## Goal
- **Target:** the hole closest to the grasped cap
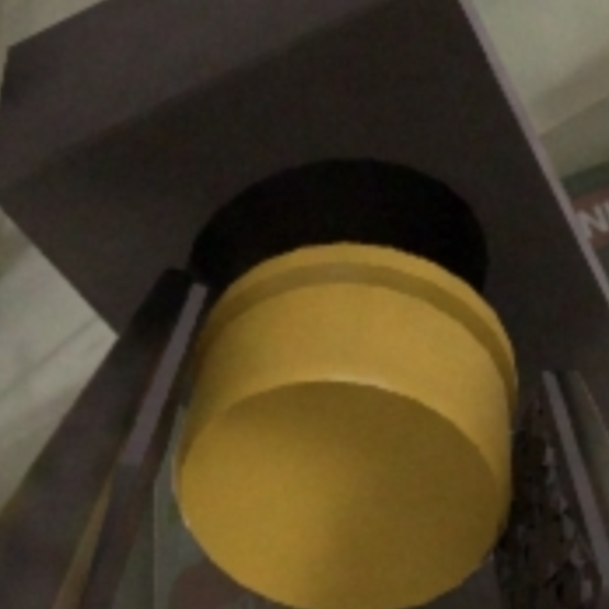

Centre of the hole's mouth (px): (338, 279)
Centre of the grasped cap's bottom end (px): (355, 377)
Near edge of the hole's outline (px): (318, 160)
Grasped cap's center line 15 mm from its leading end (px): (345, 451)
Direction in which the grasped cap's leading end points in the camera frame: [0.08, -0.49, 0.87]
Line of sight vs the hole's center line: 44 deg
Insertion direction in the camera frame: [-0.13, -0.61, 0.78]
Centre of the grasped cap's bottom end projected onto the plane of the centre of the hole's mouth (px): (339, 281)
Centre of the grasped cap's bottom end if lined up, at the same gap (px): (354, 375)

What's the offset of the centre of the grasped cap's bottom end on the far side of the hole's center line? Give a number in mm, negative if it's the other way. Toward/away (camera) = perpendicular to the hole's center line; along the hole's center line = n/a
0.4

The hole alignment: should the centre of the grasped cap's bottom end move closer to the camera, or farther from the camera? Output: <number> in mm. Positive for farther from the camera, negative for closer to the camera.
-0.4

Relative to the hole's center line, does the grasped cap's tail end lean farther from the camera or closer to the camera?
Closer

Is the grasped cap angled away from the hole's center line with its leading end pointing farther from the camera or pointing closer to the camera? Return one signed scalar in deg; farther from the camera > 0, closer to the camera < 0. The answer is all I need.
10

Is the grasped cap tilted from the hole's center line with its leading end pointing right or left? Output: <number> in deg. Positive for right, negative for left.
11

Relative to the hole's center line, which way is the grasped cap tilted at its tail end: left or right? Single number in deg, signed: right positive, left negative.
-11
